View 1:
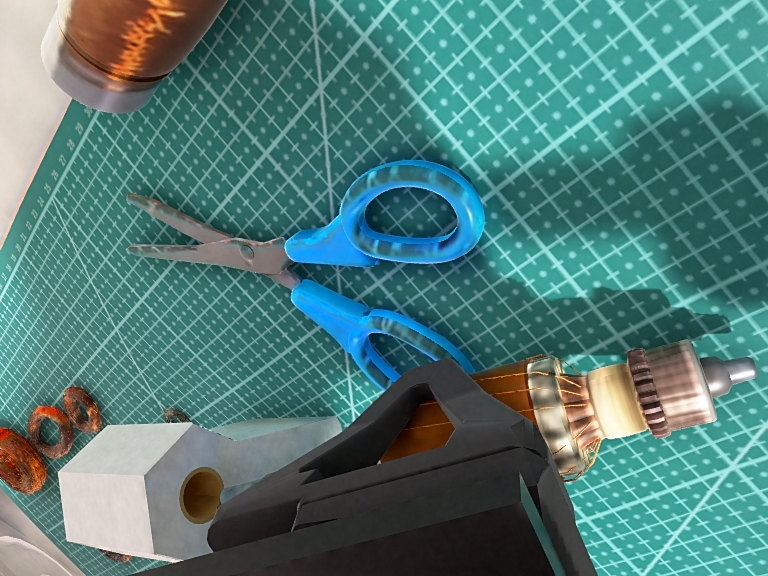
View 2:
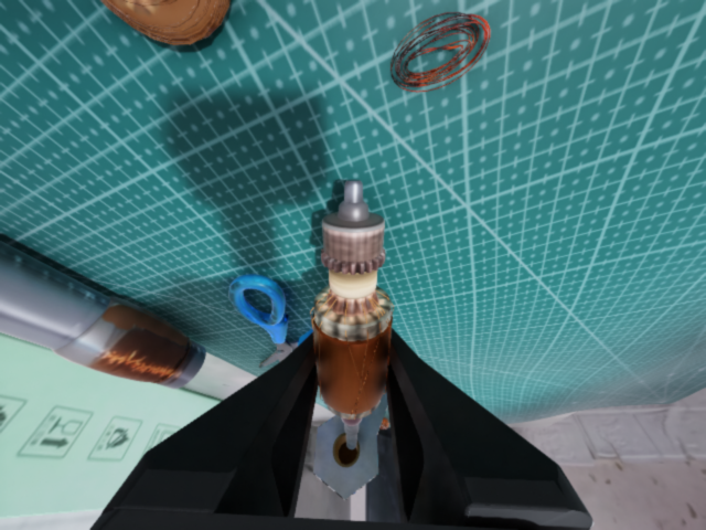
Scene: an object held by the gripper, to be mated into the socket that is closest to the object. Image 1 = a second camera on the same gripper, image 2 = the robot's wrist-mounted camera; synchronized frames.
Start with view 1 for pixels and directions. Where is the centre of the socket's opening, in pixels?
(202, 495)
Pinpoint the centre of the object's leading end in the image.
(224, 498)
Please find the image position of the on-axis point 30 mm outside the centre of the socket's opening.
(269, 499)
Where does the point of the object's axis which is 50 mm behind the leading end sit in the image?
(369, 462)
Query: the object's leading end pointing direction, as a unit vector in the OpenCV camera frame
[-0.89, 0.30, 0.33]
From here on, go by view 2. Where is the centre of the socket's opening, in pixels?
(346, 449)
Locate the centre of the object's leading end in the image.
(351, 444)
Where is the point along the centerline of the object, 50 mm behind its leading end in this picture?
(352, 393)
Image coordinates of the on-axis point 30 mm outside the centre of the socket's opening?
(344, 444)
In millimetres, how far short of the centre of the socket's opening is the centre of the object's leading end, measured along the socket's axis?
6 mm
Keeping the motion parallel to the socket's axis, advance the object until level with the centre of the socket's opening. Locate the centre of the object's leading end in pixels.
(351, 445)
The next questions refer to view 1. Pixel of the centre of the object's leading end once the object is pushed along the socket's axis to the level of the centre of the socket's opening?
(212, 497)
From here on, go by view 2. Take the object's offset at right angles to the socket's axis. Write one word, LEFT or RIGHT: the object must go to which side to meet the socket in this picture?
LEFT
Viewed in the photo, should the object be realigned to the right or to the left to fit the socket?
Left
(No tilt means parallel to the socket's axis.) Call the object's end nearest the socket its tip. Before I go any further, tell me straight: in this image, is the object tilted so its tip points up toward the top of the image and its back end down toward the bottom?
No
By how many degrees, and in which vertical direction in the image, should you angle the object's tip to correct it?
20° up
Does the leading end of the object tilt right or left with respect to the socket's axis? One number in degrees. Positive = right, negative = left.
-1
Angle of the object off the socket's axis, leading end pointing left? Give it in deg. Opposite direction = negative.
1
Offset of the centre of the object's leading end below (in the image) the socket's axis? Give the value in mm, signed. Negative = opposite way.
-2
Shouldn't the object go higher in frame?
No
